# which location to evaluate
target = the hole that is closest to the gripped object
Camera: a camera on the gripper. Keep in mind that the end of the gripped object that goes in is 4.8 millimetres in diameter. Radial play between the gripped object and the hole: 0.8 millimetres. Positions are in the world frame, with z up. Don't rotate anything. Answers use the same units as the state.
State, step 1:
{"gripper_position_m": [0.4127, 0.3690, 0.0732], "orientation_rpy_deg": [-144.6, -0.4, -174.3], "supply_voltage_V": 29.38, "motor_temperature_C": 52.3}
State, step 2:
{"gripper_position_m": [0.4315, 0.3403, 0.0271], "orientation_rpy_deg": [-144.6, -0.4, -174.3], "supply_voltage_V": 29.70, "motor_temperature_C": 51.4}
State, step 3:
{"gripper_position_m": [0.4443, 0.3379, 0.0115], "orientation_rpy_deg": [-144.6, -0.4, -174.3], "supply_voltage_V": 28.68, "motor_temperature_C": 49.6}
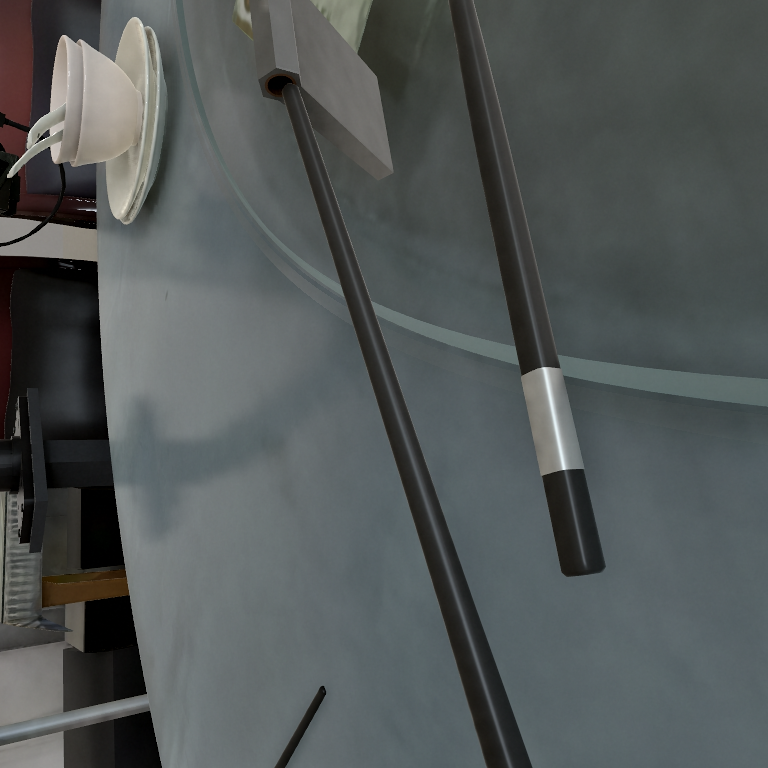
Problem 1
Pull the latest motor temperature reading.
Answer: 49.6 C
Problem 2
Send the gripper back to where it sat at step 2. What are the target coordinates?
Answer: [0.4315, 0.3403, 0.0271]
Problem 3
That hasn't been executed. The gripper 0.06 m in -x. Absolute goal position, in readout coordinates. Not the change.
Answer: [0.3843, 0.3379, 0.0115]
